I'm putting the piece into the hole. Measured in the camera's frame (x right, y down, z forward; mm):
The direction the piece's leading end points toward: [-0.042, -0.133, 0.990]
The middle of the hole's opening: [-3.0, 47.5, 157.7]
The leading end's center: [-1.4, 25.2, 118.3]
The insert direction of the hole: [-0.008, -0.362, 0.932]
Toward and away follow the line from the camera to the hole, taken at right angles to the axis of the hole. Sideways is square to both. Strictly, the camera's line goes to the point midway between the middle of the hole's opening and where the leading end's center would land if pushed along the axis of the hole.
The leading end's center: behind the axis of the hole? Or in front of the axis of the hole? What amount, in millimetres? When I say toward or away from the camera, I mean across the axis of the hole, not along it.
in front, 35 mm
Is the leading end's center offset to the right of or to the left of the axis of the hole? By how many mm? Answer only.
right, 1 mm
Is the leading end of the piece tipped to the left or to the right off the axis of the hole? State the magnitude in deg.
left, 2°
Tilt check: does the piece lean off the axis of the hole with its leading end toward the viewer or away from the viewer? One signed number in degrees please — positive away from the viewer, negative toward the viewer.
14
